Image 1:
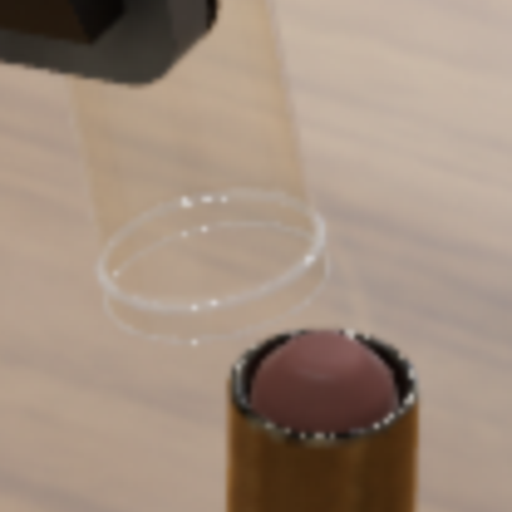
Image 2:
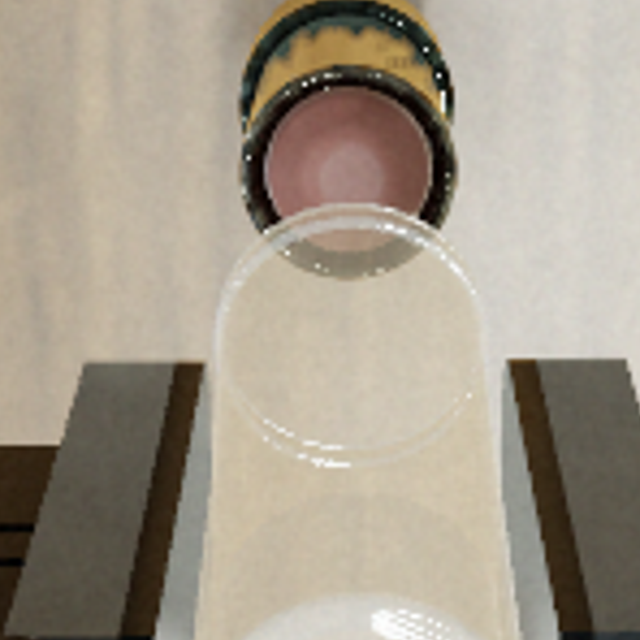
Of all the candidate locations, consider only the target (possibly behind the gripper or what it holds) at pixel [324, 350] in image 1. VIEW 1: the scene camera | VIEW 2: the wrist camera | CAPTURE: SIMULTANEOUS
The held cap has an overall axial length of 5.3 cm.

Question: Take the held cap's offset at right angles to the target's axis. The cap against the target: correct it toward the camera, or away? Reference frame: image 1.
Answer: toward the camera
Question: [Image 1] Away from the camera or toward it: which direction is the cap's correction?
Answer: Toward the camera.
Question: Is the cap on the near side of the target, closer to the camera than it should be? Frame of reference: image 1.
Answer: No
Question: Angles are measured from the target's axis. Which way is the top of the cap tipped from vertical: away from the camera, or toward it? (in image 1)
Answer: away
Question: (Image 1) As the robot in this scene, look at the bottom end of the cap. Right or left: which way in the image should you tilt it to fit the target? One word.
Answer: left
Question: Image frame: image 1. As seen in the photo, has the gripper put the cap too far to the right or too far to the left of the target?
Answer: It has put it too far to the left.
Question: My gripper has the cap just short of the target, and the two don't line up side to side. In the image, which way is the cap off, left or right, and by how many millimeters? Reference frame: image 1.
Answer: Left, 8.5 mm
